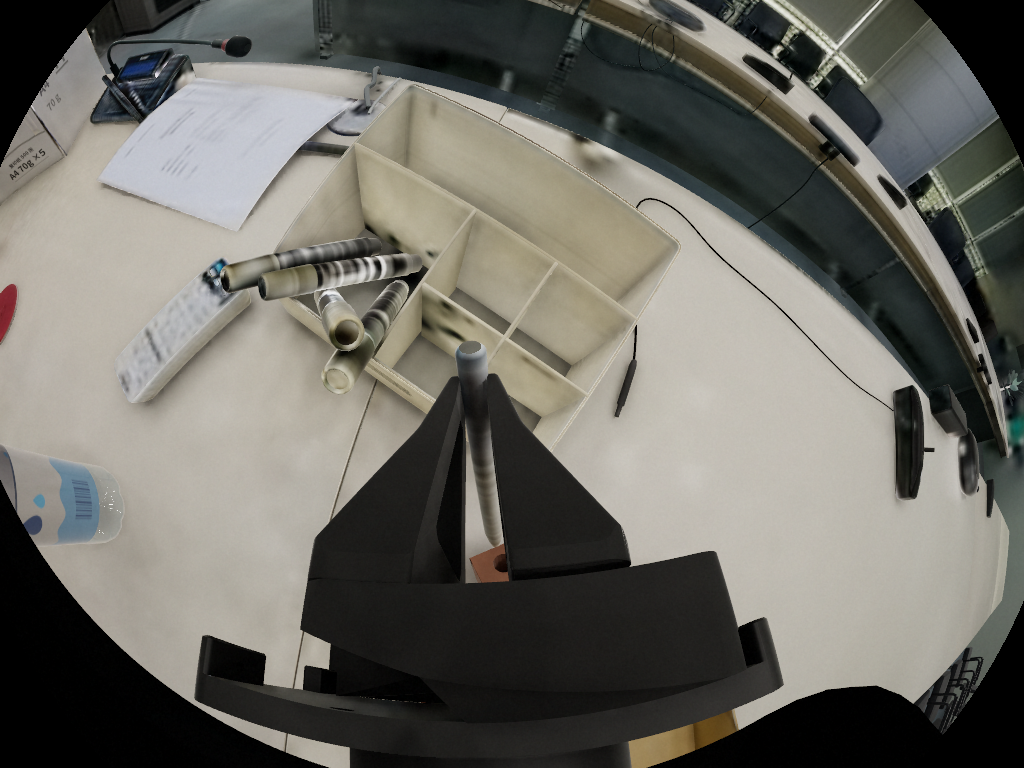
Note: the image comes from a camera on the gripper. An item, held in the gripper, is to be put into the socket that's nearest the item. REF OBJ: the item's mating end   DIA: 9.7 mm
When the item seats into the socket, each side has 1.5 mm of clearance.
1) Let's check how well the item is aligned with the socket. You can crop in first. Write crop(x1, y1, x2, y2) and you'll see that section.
crop(450, 490, 550, 590)
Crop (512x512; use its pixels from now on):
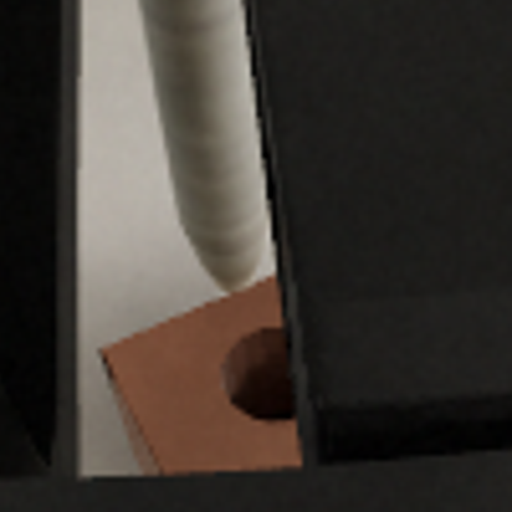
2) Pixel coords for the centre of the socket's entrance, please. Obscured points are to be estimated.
(274, 374)
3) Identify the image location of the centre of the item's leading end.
(233, 272)
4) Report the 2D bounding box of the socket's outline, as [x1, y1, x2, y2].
[221, 327, 327, 422]
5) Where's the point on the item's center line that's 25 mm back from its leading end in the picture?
(218, 168)
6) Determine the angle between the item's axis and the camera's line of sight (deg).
25.3 degrees
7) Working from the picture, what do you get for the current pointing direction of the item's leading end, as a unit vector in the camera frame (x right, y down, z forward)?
[0.02, 0.75, 0.66]
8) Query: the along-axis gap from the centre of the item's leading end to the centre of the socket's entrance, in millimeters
28 mm
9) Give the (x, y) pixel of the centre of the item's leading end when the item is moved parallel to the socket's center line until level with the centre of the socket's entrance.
(247, 364)
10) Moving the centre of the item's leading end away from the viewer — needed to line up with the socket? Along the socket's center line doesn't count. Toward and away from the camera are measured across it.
no
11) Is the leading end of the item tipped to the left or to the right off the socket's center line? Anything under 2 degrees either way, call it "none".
none
